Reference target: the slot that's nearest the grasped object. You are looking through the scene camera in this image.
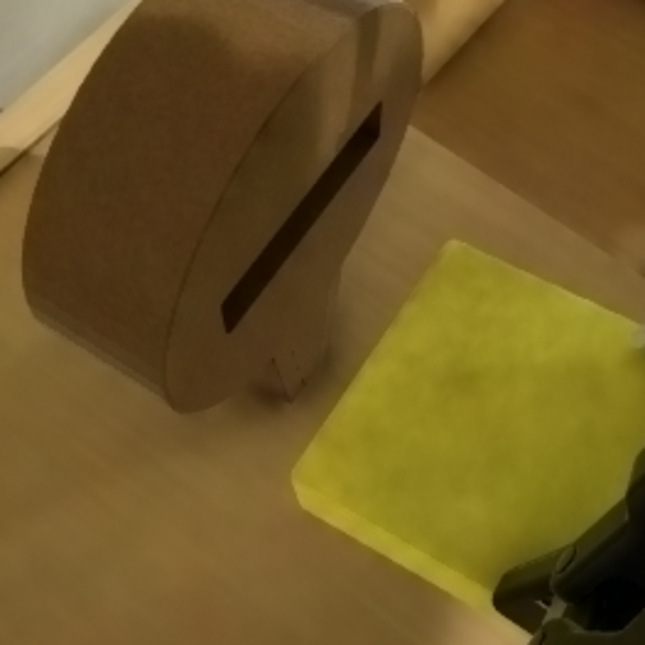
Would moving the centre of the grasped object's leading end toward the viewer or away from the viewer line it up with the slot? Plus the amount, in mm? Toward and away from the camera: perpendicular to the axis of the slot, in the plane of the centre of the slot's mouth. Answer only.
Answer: Away, 17.2 mm
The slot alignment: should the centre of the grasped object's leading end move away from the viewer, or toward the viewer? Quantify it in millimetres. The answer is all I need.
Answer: Away, 17.2 mm
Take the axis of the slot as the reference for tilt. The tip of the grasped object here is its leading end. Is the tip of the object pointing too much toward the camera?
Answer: No
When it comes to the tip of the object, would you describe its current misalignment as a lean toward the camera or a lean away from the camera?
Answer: Away
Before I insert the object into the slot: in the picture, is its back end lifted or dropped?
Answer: Lifted
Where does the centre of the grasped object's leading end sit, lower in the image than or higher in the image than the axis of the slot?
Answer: Lower
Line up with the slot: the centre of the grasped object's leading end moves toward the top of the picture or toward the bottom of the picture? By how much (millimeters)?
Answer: Up, 23.4 mm
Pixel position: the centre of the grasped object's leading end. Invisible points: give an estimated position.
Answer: (374, 365)
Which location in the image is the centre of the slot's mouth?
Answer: (306, 214)
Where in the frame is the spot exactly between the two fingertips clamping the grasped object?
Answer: (599, 494)
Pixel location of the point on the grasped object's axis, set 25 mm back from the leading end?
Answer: (468, 413)
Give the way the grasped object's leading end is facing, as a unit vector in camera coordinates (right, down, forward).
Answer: [-0.85, -0.39, 0.35]
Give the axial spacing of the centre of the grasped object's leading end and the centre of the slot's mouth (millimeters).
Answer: 38.3 mm
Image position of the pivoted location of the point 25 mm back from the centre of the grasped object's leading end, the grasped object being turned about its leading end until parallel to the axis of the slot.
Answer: (467, 420)
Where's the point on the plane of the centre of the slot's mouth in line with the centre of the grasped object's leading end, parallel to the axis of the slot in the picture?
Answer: (240, 285)
